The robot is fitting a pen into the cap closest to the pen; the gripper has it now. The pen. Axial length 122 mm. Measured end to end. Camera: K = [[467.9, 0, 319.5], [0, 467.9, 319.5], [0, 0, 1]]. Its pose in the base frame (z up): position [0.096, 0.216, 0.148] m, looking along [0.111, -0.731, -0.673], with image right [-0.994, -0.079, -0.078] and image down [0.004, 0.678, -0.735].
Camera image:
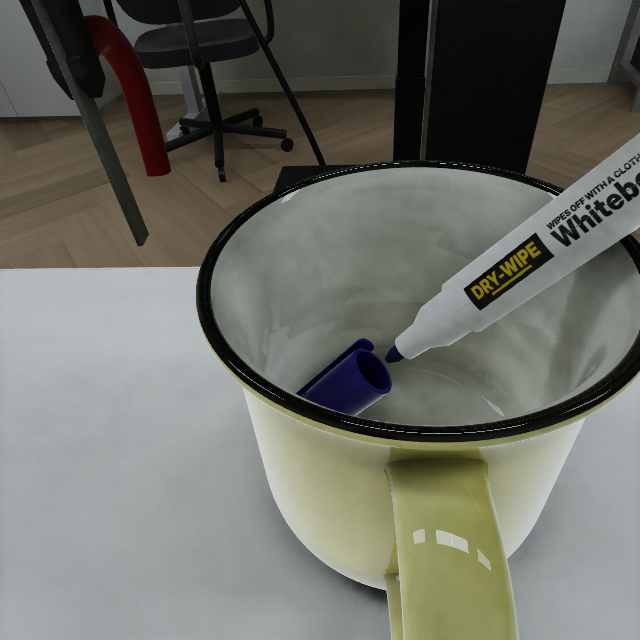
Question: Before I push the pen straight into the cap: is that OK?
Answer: No. Tilt the pen's back end 6.0 degrees away from the viewer, pivoting on its leading end. Then slide it straight in.
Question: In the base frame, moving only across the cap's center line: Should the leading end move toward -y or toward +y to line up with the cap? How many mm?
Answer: 0.1 mm -y
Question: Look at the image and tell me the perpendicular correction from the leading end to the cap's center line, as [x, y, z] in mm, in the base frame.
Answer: [0.2, -0.1, 0.2]
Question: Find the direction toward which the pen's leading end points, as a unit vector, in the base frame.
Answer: [0.66, -0.03, -0.75]
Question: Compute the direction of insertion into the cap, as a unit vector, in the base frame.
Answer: [0.68, 0.07, -0.73]
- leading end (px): [386, 360]
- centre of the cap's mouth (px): [373, 370]
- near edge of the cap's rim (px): [363, 377]
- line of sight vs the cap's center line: 59.9 degrees
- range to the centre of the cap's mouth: 14.0 cm
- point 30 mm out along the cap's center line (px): [451, 310]
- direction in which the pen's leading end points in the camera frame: [-0.59, 0.53, 0.61]
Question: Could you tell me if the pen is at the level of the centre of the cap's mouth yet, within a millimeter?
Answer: no
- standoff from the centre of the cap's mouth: 5.4 mm
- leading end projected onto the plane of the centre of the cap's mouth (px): [373, 370]
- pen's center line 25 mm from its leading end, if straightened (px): [453, 309]
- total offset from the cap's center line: 0.2 mm
